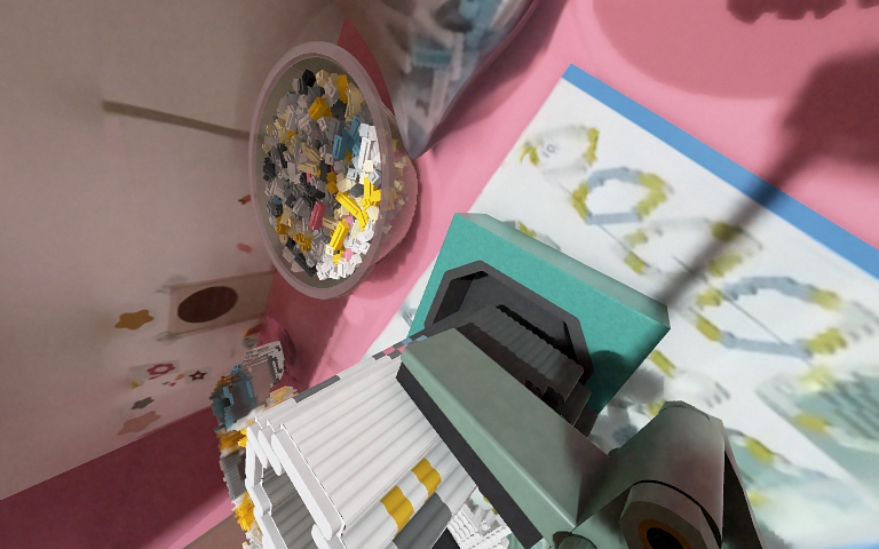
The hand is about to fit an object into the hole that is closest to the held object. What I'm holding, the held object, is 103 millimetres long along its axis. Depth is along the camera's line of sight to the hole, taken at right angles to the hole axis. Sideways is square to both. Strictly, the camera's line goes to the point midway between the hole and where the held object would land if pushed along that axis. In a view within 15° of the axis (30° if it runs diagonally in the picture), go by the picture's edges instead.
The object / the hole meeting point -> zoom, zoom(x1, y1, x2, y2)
zoom(340, 109, 780, 549)
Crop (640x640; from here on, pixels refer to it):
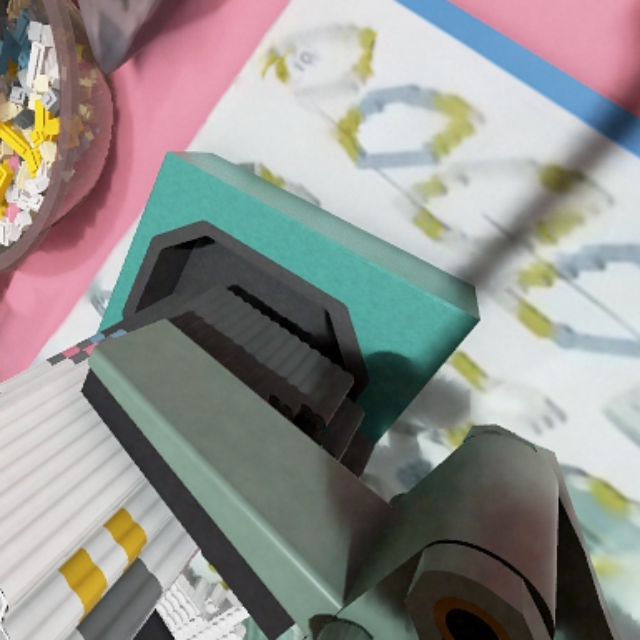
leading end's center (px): (240, 395)
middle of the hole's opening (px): (224, 341)
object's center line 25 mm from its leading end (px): (203, 432)
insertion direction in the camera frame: [0.58, -0.15, 0.80]
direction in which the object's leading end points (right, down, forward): [0.62, -0.18, 0.77]
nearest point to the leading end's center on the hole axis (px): (209, 352)
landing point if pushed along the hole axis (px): (253, 380)
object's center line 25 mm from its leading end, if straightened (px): (207, 431)
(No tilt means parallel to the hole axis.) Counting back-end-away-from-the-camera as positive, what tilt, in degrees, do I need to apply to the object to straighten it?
-3 degrees
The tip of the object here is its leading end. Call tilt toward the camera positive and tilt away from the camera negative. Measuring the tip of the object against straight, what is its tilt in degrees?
+3°
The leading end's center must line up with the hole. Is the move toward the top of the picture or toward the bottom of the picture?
up
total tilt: 3°
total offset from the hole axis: 17.4 mm
